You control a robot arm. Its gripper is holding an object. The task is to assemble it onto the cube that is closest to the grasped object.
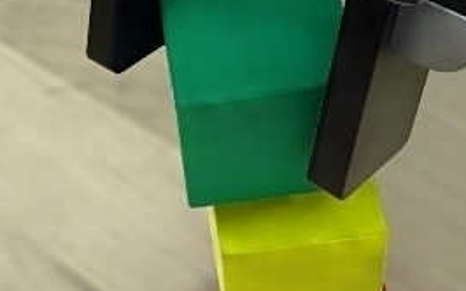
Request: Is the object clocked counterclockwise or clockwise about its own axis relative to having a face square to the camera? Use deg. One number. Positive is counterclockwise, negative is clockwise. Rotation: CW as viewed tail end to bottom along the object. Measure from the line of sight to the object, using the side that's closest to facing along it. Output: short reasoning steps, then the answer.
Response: Across its bottom, its midline runs from (178, 143) to (340, 121)
Square to the camera, that would run from (178, 135) to (341, 128)
So it's rolled about 7° counterclockwise
So: 7
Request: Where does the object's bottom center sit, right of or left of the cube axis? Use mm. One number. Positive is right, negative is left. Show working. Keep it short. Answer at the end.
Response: Bottom at (259, 132), cube at (290, 173)
Gap along the axis ≈ 3.0 mm
Pushed straight on, it lands at (259, 142)
Its miss has a component of 30.3 px left
Scale that way ≈ 5.66 px/mm
Offset = 30.3 / 5.66 = 5.4 mm
So: -5.4
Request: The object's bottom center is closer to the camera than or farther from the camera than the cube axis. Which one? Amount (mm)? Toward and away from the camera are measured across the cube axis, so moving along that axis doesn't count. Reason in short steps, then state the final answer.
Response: Bottom at (259, 132), cube at (290, 173)
Gap along the axis ≈ 3.0 mm
Pushed straight on, it lands at (259, 142)
Its miss has a component of 31.4 px farther from the camera
Scale that way ≈ 4.51 px/mm
Offset = 31.4 / 4.51 = 7.0 mm
So: 7.0 mm farther
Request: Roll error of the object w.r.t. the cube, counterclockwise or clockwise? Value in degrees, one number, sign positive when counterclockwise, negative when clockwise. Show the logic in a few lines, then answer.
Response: Across its bottom, its midline runs from (178, 143) to (340, 121)
Matched to the cube, that would run from (178, 143) to (340, 120)
So it's rolled about 0°
So: 0
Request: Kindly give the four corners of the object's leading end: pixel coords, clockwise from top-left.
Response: (169, 81), (324, 58), (357, 188), (188, 210)
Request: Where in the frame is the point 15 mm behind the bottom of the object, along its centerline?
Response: (256, 79)
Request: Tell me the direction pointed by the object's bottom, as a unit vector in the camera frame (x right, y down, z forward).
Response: [0.16, 0.59, 0.79]
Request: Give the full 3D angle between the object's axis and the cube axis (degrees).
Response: 1
